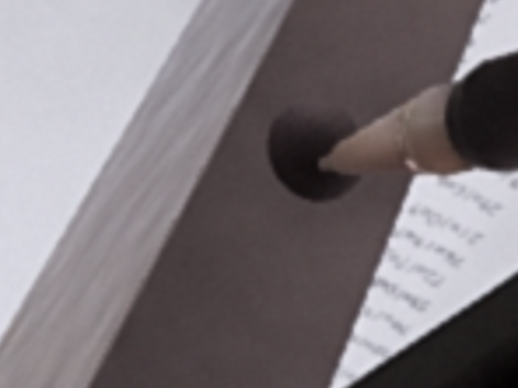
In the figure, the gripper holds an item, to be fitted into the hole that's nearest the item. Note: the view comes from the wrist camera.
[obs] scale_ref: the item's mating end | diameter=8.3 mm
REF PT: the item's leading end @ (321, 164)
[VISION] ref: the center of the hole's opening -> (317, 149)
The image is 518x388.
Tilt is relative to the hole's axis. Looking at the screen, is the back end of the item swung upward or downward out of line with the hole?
downward

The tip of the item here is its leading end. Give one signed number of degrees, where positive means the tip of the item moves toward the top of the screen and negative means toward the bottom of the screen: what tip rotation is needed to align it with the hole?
-13

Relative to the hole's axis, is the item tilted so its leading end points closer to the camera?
Yes

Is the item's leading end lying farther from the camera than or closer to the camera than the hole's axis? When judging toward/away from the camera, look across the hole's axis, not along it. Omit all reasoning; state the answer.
Closer

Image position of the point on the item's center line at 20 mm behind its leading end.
(464, 125)

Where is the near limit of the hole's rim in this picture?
(276, 177)

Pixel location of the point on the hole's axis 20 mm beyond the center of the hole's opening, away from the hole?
(419, 79)

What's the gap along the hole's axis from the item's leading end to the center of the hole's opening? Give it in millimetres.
10 mm

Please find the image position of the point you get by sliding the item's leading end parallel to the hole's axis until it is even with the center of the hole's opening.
(271, 198)

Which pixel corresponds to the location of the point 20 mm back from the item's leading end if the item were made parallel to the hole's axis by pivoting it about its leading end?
(432, 89)

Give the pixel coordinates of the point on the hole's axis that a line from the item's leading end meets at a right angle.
(366, 115)

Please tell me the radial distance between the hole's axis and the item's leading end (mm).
8 mm
